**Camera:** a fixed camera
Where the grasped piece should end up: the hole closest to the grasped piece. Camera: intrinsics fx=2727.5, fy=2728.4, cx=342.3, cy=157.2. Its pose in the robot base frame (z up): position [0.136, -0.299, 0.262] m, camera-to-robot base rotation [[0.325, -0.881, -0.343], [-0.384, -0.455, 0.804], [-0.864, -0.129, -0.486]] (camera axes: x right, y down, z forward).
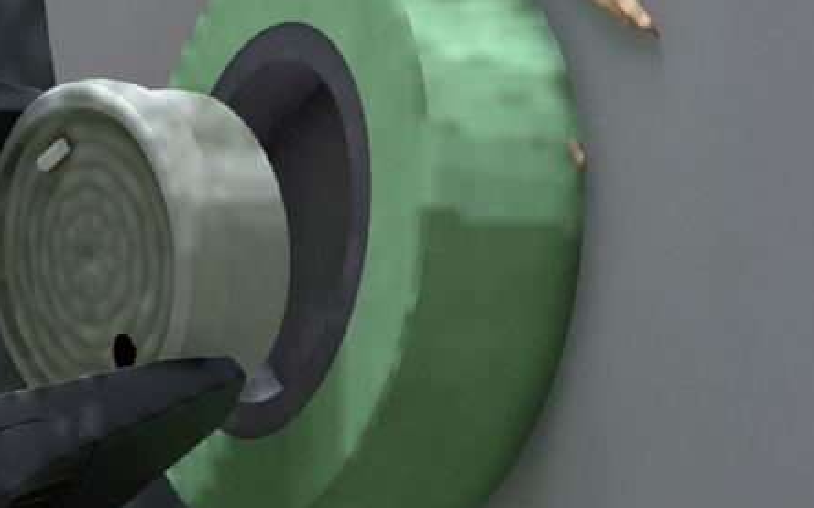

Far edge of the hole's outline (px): (188, 219)
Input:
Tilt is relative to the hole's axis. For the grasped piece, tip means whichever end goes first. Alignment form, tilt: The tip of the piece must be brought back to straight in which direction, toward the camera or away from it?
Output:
The tip must be brought back 12° toward the camera.
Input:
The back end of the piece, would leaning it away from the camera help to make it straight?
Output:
Yes
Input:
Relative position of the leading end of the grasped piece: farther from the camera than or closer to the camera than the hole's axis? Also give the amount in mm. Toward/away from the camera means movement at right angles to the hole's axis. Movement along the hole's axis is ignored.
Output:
Farther, 3 mm
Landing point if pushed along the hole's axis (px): (250, 254)
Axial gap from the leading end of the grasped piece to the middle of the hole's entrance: 10 mm
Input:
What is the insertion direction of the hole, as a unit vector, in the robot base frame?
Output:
[0.00, 0.00, -1.00]
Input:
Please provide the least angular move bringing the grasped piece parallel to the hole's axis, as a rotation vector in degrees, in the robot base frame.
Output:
[-15, 4, 0]
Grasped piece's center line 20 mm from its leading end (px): (80, 257)
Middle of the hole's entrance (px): (264, 229)
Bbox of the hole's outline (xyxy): [185, 58, 351, 402]
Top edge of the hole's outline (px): (286, 57)
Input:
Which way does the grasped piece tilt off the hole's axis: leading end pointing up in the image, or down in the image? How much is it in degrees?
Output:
Up, 10°
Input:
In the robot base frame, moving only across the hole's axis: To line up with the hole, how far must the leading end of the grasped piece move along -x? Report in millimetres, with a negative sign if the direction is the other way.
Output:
-5
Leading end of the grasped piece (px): (189, 247)
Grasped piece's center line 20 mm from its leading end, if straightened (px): (67, 231)
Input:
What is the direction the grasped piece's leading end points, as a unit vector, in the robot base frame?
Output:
[0.07, 0.26, -0.96]
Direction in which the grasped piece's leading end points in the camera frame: [0.75, -0.05, 0.65]
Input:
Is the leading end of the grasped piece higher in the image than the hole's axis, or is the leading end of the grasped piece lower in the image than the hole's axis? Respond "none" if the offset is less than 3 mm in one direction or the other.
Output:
Lower
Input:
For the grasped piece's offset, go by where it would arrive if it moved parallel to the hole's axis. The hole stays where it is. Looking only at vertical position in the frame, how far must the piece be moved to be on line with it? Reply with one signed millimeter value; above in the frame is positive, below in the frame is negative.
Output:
+4 mm
